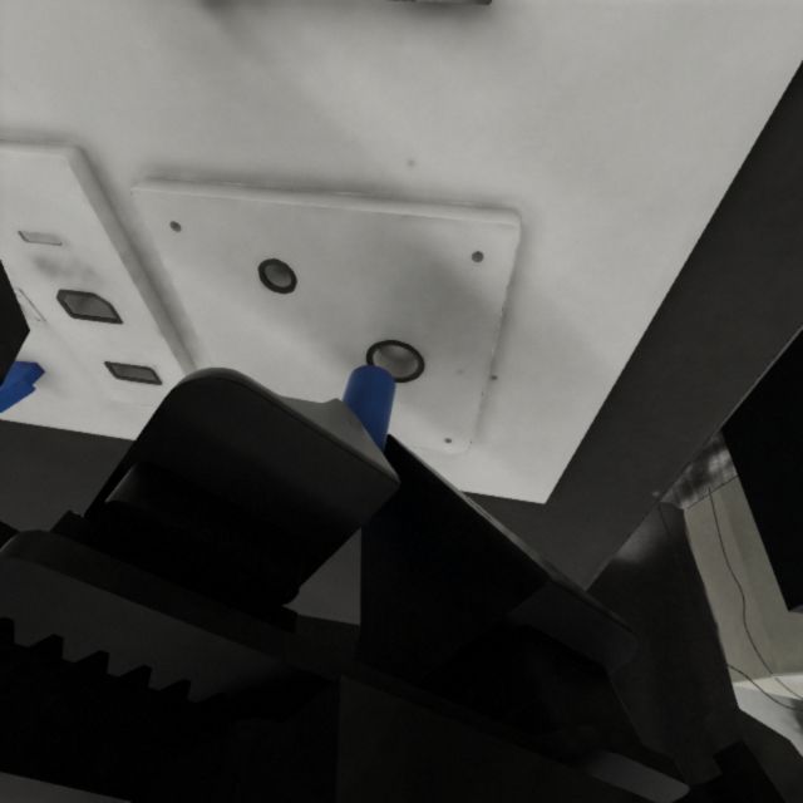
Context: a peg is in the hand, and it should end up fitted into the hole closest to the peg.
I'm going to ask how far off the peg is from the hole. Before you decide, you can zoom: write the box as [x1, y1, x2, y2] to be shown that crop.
[290, 270, 490, 470]
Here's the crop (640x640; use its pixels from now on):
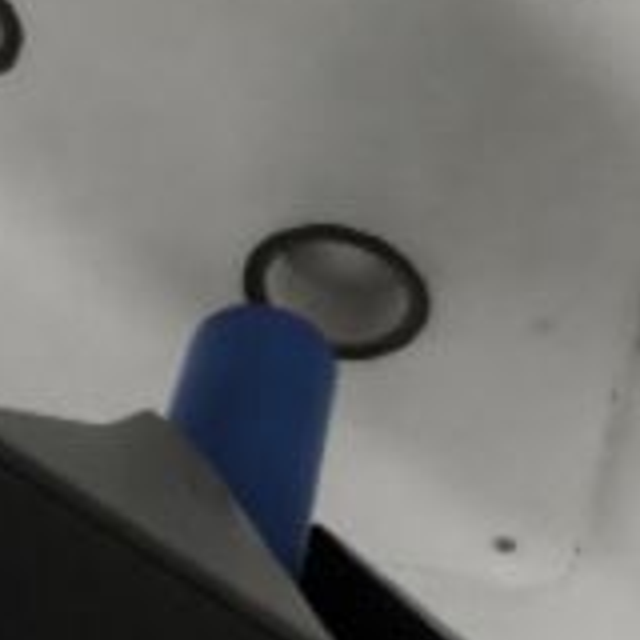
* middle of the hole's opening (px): (335, 295)
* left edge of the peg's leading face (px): (188, 344)
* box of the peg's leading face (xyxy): [188, 300, 339, 421]
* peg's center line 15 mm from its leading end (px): (237, 458)
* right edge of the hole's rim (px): (406, 314)
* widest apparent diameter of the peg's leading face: 153 px
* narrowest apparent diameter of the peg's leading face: 118 px
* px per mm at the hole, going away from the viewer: 6.1
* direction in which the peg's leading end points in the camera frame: [0.11, -0.64, 0.76]
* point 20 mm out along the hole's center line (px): (302, 428)
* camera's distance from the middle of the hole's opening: 15.9 cm
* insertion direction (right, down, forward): [0.17, -0.76, 0.63]
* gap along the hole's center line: 15.8 mm
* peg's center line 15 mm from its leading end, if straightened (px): (231, 475)
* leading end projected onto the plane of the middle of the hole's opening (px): (293, 260)

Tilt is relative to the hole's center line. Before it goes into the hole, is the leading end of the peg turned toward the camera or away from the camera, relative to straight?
away

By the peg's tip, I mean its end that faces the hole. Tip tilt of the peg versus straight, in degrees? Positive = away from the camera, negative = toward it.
+10°

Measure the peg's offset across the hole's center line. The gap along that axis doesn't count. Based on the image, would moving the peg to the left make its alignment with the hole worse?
Yes

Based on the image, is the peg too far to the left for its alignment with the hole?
Yes

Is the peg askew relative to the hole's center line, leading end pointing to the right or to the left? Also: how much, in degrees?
left, 1°

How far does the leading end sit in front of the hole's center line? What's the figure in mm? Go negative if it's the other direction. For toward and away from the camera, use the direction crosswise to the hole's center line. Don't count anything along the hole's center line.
3.7
